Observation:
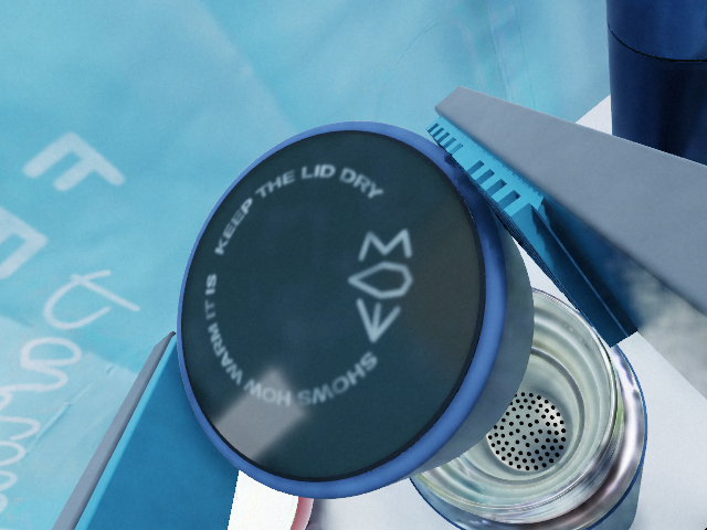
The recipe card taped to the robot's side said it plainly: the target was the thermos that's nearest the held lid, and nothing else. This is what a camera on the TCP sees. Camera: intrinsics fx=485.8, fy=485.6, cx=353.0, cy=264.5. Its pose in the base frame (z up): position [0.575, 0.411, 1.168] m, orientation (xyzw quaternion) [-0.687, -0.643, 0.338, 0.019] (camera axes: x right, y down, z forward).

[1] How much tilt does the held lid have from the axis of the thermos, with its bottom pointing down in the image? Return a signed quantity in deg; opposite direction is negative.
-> -14
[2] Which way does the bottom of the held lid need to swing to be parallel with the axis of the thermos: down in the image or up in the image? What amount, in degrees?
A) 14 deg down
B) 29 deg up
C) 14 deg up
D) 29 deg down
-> A
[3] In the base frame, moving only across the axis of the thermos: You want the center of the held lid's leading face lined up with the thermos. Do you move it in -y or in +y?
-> +y
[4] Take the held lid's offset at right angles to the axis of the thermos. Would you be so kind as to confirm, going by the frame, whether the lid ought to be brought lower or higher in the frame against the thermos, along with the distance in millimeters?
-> Lower, 10.8 mm
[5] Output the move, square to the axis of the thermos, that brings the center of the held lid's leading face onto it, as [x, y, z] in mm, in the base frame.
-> [9.8, 17.0, 0.0]
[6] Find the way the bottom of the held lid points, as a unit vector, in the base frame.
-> [-0.24, 0.04, -0.97]
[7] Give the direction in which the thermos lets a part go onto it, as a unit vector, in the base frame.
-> [0.00, 0.00, -1.00]
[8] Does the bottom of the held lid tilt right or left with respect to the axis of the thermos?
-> right
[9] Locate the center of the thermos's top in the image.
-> (486, 384)
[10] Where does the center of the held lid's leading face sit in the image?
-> (379, 316)
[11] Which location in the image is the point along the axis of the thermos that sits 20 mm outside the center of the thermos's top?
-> (463, 356)
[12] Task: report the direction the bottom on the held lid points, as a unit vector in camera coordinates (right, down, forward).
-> [0.47, 0.23, 0.85]
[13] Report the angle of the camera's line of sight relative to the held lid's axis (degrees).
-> 27
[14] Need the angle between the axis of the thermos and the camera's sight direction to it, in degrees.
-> 19
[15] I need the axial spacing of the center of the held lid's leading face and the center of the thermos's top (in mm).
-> 22.8
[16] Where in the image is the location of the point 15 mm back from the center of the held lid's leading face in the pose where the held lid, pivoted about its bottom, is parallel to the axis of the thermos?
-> (347, 286)
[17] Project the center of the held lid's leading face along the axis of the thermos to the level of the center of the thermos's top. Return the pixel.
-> (415, 350)
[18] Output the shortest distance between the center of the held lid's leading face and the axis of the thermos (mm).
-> 19.6
